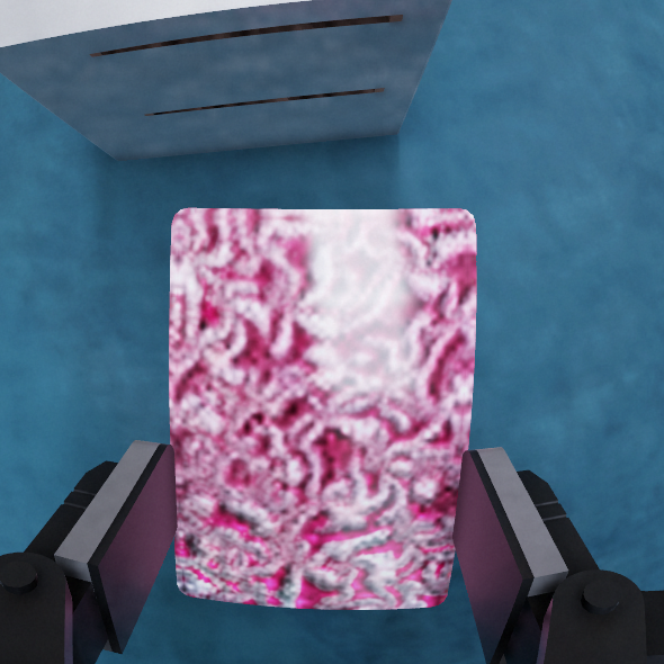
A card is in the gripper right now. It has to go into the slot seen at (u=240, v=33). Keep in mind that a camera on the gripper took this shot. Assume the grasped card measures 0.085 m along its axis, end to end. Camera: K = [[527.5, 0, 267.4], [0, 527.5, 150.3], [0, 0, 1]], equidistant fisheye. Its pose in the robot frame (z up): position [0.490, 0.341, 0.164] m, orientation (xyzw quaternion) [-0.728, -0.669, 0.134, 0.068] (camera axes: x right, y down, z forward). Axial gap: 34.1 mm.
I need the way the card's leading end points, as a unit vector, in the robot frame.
[-0.99, 0.10, 0.11]

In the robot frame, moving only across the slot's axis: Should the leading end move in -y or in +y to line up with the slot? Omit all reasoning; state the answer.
-y

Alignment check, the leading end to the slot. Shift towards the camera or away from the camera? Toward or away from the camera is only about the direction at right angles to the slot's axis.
Towards

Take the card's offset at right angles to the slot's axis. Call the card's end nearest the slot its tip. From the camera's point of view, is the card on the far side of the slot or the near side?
The far side

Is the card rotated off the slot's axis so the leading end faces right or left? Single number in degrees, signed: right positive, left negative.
5.2

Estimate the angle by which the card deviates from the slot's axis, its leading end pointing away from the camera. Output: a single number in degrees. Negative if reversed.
-6.5

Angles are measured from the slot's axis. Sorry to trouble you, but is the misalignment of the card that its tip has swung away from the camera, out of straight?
No

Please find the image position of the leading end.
(324, 209)

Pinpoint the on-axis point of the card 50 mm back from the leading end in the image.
(317, 471)

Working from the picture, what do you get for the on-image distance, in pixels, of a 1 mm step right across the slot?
5.2

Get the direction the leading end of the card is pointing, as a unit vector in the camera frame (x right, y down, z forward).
[0.02, -0.98, 0.17]
